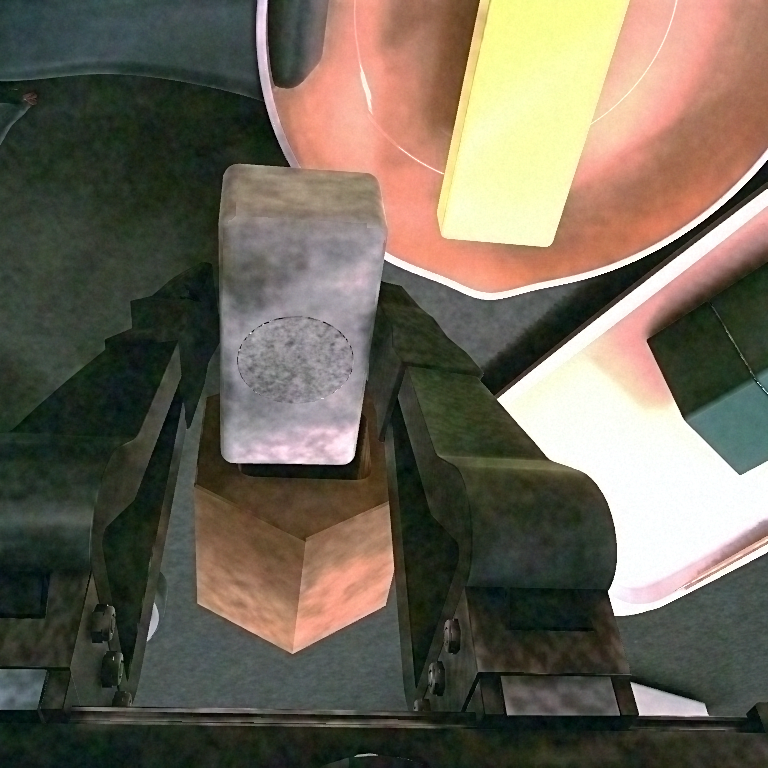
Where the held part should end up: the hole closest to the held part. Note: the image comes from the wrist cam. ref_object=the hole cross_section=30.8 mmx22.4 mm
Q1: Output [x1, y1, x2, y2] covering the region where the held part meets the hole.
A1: [70, 200, 490, 620]
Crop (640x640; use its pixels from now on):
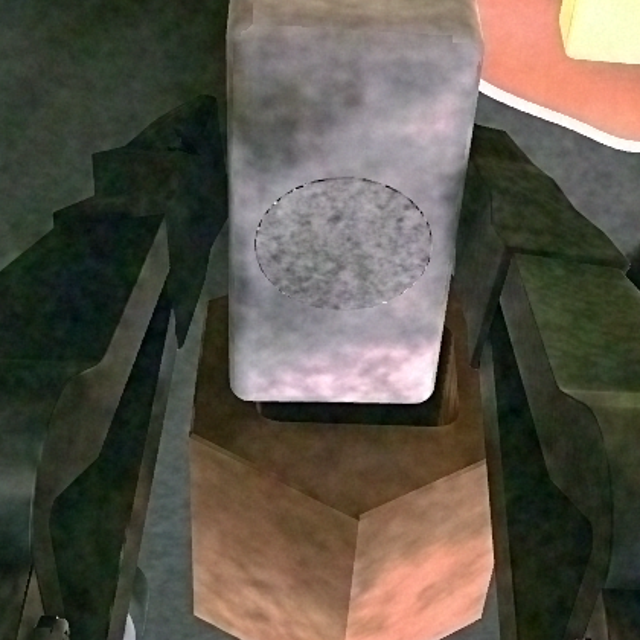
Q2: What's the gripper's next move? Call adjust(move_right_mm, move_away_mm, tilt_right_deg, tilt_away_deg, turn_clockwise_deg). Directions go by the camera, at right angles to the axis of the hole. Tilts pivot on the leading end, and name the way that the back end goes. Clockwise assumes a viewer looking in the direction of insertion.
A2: adjust(4.3, 1.8, 1, 0, 1)
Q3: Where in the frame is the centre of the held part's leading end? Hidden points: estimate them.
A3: (331, 358)
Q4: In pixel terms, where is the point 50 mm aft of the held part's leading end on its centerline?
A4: (350, 84)
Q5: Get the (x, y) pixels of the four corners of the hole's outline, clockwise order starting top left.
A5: (262, 315), (452, 323), (460, 427), (254, 420)
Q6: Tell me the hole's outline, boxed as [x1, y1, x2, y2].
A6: [254, 315, 460, 427]
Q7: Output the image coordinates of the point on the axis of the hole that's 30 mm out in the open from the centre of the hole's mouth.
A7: (373, 223)
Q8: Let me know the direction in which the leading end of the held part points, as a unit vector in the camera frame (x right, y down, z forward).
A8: [-0.12, 0.73, 0.67]
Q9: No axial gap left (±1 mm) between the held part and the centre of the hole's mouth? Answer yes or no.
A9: no
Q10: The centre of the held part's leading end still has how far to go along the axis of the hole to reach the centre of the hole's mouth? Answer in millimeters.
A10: 4.0 mm
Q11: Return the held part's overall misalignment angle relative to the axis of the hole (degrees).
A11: 1 degree
